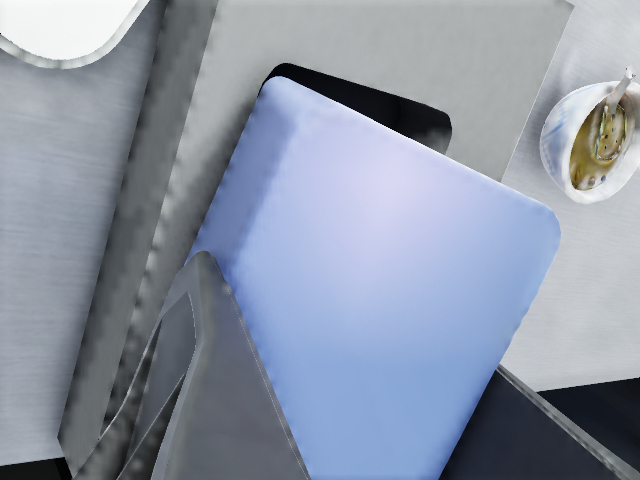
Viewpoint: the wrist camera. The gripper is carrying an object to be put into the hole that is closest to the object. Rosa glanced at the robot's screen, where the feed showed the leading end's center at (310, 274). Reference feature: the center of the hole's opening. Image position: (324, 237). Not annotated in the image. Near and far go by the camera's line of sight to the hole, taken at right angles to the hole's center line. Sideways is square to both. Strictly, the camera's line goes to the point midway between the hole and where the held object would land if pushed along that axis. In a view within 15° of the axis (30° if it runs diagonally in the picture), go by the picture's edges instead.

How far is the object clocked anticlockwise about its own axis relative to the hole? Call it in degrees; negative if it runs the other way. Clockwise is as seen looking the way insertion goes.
-9.2

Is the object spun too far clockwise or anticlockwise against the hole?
clockwise

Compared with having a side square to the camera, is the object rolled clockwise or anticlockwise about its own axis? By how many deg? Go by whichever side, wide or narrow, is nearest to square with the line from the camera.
23.0° anticlockwise

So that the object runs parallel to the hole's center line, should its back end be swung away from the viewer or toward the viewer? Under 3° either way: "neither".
away

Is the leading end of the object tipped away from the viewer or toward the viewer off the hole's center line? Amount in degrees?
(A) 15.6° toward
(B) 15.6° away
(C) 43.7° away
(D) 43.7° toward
B

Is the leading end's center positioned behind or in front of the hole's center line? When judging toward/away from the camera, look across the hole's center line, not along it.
in front

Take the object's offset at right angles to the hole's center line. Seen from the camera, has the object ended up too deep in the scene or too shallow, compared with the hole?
Too shallow

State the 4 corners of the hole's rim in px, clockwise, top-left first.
(269, 55), (460, 115), (363, 364), (174, 371)

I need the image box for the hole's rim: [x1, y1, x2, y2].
[174, 55, 460, 371]

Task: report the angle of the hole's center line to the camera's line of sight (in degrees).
42.4

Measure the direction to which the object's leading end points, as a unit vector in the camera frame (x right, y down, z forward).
[-0.34, -0.29, 0.89]

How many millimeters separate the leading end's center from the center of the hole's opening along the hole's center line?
12 mm

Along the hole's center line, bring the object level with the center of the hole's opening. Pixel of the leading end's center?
(285, 253)
